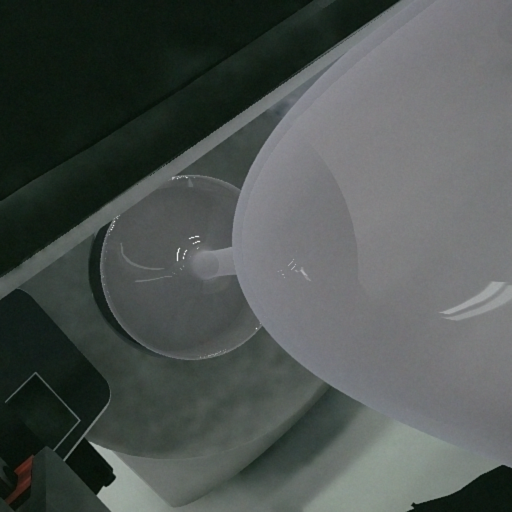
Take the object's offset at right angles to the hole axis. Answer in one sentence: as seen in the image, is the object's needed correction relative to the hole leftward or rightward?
Its needed correction is leftward.

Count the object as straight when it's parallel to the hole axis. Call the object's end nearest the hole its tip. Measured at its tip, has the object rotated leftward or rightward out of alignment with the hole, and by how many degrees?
Leftward, 4.1°

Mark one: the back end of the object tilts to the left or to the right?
right
